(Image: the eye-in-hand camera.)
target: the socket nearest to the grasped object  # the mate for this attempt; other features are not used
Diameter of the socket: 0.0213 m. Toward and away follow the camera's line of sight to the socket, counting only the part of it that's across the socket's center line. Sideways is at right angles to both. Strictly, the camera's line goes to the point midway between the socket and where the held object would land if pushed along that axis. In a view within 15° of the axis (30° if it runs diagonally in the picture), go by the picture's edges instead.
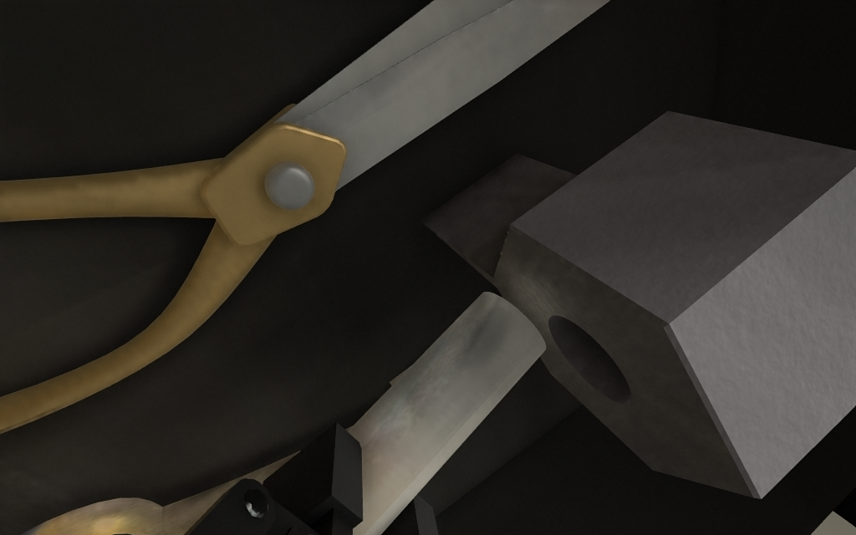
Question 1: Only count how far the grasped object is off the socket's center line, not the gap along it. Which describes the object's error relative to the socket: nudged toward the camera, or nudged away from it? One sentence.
It's nudged away from the camera.
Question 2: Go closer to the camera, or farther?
Closer.
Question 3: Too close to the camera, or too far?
Too far.
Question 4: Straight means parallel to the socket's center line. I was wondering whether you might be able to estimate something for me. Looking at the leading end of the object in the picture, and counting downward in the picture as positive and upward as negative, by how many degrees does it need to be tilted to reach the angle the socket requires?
+9°
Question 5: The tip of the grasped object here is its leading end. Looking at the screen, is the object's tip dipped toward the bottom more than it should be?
No
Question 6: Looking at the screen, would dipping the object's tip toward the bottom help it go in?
Yes
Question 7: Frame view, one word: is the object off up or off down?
up
